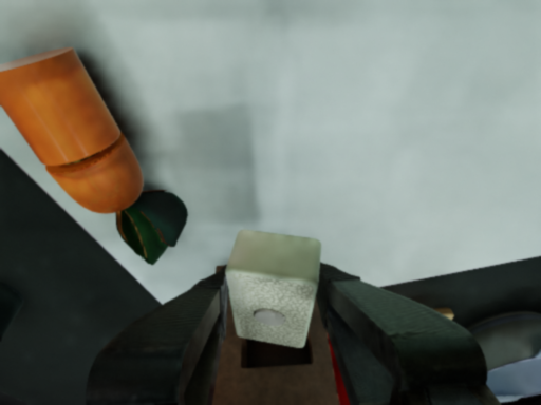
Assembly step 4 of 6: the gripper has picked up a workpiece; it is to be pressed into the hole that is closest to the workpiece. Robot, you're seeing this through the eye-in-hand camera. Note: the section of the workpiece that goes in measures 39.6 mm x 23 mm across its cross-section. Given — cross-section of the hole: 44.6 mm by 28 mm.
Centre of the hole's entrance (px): (276,343)
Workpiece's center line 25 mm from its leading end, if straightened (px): (269,301)
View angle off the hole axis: 24°
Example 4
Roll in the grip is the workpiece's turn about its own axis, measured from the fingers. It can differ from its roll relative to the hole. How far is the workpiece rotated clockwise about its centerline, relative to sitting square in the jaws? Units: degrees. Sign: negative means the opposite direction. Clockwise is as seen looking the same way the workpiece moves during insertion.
13
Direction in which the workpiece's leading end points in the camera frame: [0.02, 0.70, 0.72]
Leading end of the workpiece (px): (273,323)
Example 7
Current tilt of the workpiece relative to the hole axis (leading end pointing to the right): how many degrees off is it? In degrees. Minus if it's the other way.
-3
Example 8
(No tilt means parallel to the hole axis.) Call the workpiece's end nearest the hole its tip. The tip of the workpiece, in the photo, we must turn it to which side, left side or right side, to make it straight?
right
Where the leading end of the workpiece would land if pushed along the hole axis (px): (276,342)
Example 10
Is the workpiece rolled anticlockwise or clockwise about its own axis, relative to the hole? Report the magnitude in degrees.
13° clockwise
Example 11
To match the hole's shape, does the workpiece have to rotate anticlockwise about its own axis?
Yes
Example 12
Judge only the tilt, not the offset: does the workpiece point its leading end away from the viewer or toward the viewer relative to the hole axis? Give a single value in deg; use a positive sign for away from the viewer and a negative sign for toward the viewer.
4
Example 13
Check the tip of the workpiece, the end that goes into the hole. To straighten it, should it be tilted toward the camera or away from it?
Toward the camera
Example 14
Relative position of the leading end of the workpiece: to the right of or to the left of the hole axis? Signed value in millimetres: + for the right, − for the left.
0.2
